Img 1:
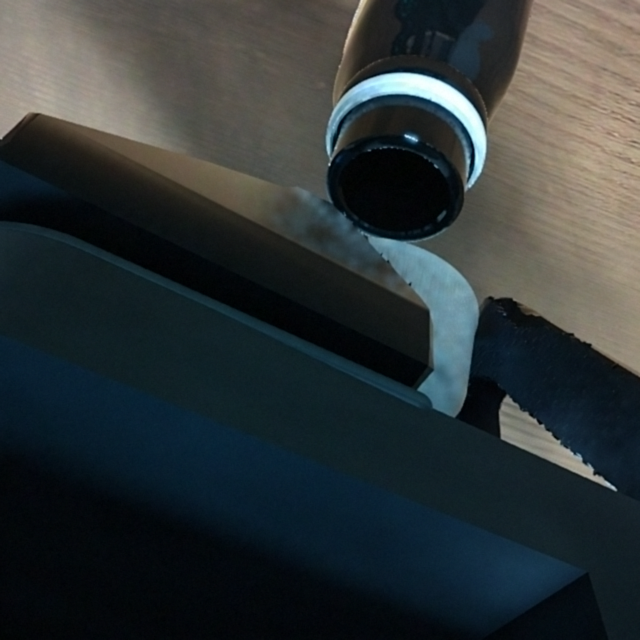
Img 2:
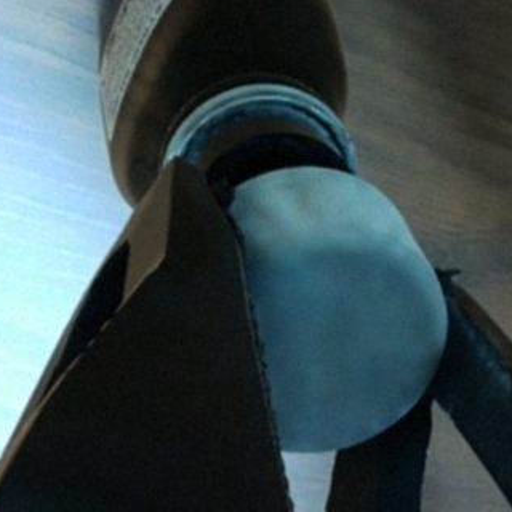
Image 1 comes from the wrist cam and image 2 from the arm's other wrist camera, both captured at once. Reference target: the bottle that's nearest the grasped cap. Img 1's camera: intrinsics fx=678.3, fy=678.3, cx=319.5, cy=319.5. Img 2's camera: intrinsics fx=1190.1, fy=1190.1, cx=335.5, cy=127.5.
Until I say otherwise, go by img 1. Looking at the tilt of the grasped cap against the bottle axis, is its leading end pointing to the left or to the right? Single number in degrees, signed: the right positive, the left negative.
1
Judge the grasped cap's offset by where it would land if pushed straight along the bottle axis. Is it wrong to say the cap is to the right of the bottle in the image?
No
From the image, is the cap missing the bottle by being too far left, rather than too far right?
No
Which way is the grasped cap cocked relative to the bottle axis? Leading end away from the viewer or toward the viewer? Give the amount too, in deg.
0°
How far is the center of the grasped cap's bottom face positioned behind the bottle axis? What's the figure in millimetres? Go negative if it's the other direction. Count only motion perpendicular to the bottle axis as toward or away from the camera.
1.9
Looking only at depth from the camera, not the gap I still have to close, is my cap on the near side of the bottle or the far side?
It's on the far side.
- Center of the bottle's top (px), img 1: x=393, y=194
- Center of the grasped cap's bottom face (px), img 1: x=381, y=305
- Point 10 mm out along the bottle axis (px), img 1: x=383, y=234
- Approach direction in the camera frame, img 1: [0.22, -0.77, 0.59]
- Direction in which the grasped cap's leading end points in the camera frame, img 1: [0.23, -0.77, 0.60]
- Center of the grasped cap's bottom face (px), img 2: x=296, y=279
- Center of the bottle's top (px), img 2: x=276, y=215
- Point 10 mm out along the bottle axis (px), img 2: x=289, y=247
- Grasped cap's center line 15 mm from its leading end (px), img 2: x=323, y=343
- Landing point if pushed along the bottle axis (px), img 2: x=263, y=201
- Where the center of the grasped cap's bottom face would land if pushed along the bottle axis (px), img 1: x=403, y=205
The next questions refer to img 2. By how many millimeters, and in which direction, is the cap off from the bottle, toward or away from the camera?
2.7 mm toward the camera
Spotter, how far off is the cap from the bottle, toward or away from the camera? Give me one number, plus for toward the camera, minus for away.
+2.7 mm
